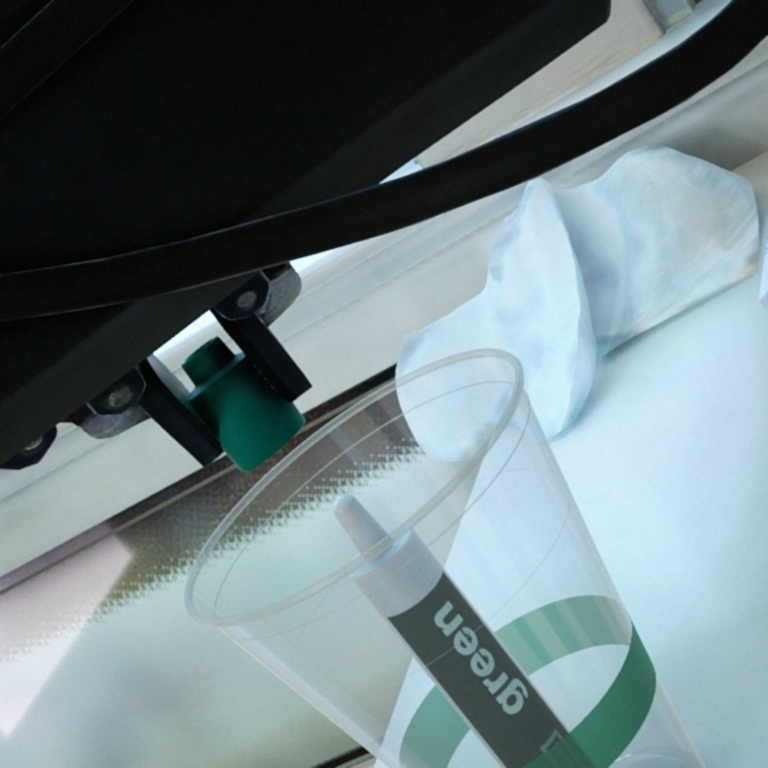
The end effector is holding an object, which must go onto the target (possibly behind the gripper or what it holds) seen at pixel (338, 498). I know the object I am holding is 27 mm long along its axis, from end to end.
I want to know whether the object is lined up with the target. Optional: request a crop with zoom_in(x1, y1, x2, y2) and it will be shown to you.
zoom_in(200, 340, 420, 560)
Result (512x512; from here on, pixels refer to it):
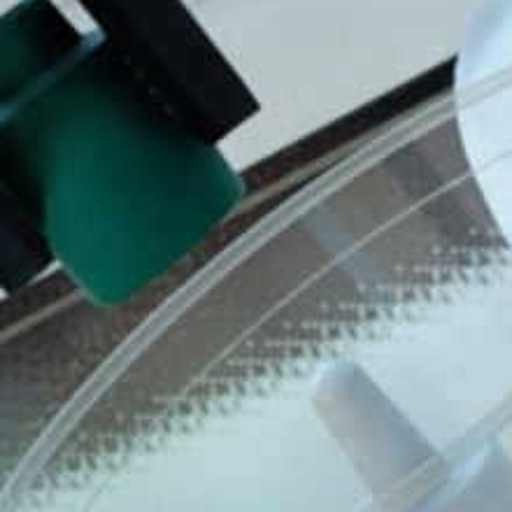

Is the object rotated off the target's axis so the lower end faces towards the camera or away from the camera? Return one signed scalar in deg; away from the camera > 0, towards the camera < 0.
-7

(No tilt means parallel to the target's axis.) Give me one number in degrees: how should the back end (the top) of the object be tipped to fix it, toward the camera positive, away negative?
+7°

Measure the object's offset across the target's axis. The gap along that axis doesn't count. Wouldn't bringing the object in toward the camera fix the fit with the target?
Yes

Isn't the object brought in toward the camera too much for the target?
No

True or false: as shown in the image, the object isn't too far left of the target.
False

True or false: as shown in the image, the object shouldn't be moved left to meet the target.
True

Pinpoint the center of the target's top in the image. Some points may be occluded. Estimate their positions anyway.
(323, 368)

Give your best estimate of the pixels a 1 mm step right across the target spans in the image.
10.6

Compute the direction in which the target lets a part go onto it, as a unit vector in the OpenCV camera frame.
[0.58, 0.77, 0.28]

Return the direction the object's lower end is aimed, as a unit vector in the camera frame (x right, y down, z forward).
[0.60, 0.79, 0.15]

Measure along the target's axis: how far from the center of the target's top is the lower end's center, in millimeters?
17 mm

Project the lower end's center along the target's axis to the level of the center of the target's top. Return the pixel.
(281, 385)

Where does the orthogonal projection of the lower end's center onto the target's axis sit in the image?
(216, 231)
